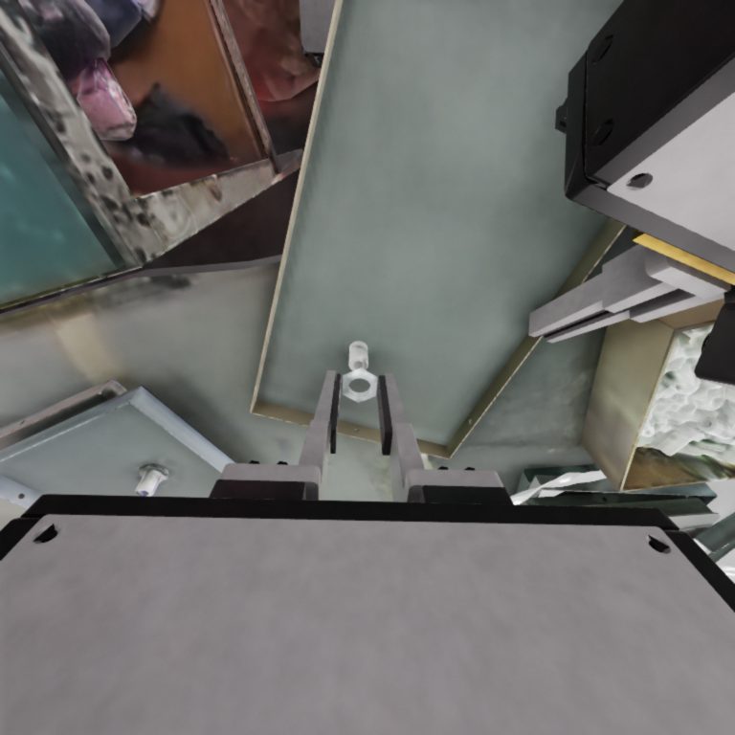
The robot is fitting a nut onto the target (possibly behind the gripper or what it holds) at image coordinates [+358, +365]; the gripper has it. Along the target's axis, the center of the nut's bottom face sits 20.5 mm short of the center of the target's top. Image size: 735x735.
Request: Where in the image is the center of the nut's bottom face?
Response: (359,383)

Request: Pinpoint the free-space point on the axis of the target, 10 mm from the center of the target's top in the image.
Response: (358,375)

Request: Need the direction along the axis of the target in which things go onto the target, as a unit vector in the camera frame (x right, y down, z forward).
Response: [-0.02, -0.57, 0.82]

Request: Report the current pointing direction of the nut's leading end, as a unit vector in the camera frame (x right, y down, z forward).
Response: [-0.01, -0.53, 0.85]

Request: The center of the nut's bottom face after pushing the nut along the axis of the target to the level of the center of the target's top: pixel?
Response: (359,361)

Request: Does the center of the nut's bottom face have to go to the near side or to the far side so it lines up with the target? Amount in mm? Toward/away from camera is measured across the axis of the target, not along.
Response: Far side, 2.8 mm

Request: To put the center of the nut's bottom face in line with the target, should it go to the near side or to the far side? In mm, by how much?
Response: Far side, 2.8 mm

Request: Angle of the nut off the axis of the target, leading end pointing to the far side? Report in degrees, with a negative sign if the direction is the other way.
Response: 3

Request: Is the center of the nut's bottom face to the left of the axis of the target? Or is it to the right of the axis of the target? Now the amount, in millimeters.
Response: Right, 0.6 mm
